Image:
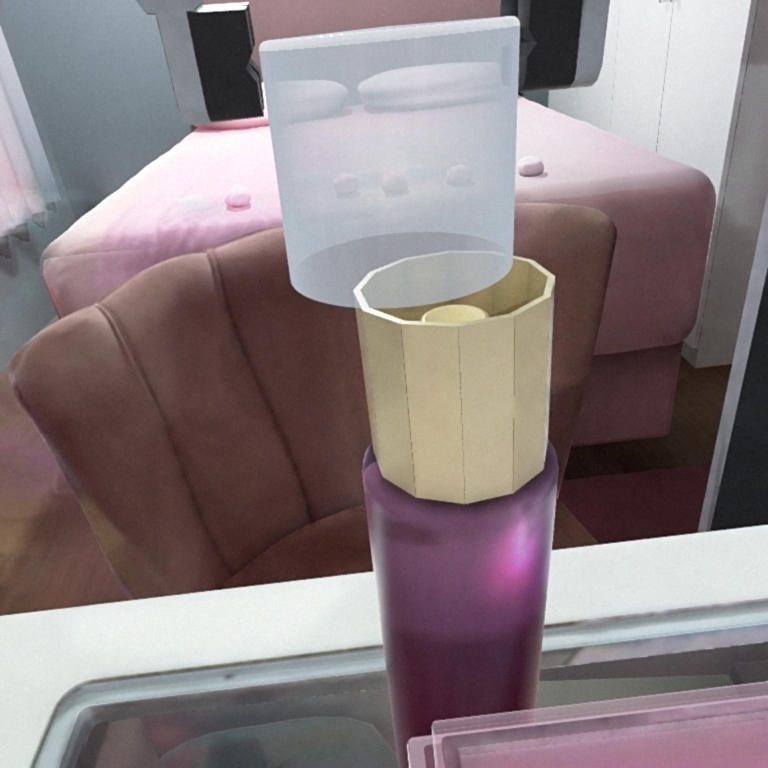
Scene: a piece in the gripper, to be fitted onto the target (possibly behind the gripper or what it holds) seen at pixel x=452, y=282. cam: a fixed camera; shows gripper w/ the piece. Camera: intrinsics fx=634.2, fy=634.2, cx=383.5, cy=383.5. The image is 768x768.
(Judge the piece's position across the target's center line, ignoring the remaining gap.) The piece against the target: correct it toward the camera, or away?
toward the camera
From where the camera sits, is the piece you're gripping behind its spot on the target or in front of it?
Behind
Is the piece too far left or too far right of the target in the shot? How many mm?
Left, 11.2 mm
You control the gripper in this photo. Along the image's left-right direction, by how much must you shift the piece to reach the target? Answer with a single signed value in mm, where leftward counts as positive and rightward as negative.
-11.2 mm
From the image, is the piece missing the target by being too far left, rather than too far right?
Yes
